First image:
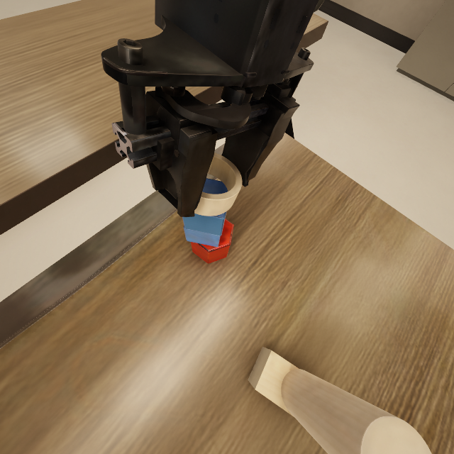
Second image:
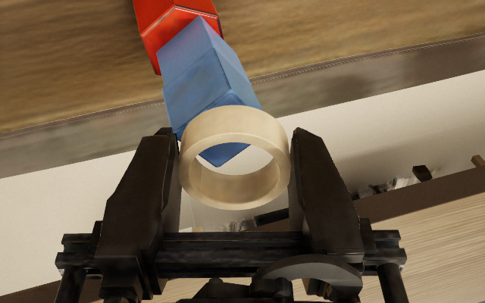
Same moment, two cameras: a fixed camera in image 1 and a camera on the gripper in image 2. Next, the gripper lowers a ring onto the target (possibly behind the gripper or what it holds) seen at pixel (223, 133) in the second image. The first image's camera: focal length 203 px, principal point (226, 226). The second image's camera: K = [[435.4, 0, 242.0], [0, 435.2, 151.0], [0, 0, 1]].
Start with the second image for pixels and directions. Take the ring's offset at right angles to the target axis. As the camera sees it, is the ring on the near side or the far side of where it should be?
the far side
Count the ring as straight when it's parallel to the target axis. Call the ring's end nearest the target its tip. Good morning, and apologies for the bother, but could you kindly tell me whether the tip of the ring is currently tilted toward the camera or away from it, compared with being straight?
Away
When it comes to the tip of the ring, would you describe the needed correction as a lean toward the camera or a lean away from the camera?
Toward
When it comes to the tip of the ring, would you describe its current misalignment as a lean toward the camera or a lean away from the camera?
Away
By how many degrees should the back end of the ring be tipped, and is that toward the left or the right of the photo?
14°, toward the right.
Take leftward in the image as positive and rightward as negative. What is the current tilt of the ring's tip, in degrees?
-14°
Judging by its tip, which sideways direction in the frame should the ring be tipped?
Left
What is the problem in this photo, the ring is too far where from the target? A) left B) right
B
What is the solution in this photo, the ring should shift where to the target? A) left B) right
A
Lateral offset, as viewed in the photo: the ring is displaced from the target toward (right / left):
Right
